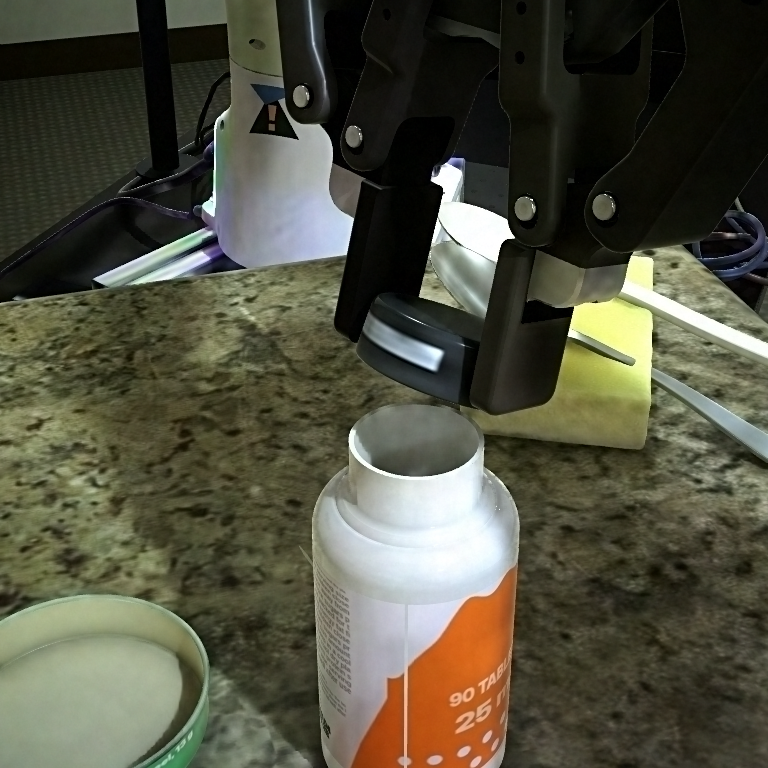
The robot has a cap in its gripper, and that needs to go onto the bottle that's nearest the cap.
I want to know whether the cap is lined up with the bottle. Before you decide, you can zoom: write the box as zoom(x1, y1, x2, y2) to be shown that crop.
zoom(350, 280, 650, 580)
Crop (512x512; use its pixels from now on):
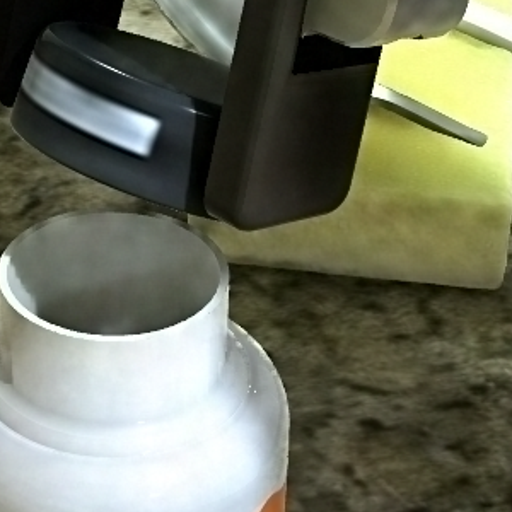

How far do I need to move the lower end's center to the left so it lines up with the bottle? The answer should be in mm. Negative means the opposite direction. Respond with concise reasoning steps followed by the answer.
Lower end at [149, 169], bottle at [113, 271]
Gap along the axis ≈ 13.7 mm
Pushed straight on, it lands at [147, 252]
Its miss has a component of 34.1 px to the right
Scale that way ≈ 7.29 px/mm
Offset = 34.1 / 7.29 = 4.7 mm
Answer: 4.7

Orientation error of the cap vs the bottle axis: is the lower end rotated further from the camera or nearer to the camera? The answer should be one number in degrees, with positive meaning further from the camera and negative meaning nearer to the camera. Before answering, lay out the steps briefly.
If it were straight, the cap would be seen about 57° from end-on
It's seen about 78° from end-on
Its upper end leans 78 - 57 = 21° further from the camera, so its lower end points nearer to the camera
Answer: -21

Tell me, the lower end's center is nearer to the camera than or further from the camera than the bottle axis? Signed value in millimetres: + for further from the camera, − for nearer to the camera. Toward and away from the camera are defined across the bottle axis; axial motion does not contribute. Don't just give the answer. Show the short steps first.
Lower end at [149, 169], bottle at [113, 271]
Gap along the axis ≈ 13.7 mm
Pushed straight on, it lands at [147, 252]
Its miss has a component of 19.4 px further from the camera
Scale that way ≈ 4.17 px/mm
Offset = 19.4 / 4.17 = 4.7 mm
Answer: 4.7

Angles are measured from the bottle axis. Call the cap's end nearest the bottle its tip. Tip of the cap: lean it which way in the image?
Right

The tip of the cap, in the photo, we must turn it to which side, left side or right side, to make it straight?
right

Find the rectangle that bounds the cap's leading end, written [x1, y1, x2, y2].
[7, 113, 289, 229]

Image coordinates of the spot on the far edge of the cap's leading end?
[133, 133]

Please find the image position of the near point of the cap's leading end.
[167, 209]

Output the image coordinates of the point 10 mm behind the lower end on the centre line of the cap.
[174, 100]

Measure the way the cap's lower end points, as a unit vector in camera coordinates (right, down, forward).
[-0.32, 0.92, 0.22]
